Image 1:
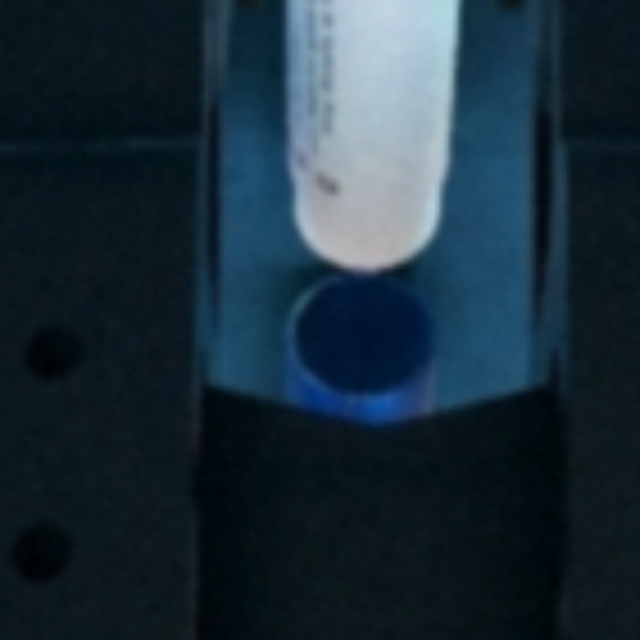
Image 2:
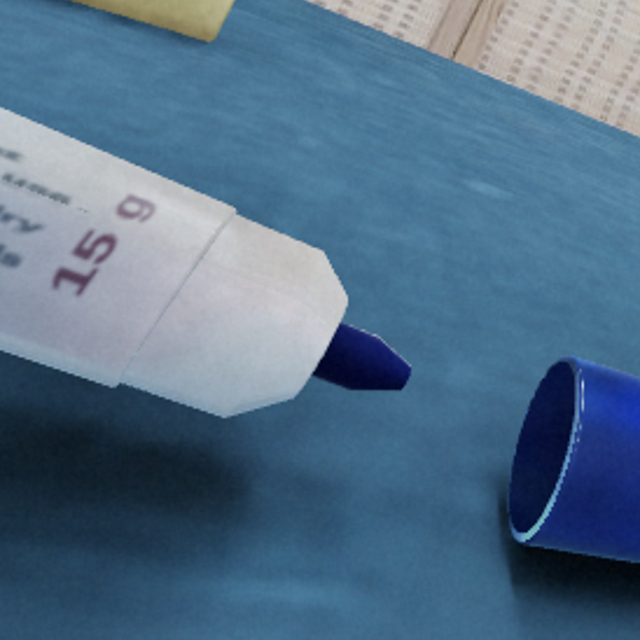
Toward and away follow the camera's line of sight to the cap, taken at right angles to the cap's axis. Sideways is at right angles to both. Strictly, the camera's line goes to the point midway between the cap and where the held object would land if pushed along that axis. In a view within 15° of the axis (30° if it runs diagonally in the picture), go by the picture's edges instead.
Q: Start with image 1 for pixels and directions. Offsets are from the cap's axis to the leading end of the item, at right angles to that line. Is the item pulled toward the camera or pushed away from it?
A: pulled
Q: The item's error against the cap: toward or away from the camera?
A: Toward
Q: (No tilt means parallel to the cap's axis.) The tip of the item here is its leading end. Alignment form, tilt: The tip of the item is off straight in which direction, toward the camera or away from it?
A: The tip is off straight by 6° away from the camera.
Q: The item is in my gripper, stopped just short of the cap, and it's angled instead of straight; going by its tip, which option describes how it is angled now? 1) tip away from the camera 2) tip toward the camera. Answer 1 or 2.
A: 1
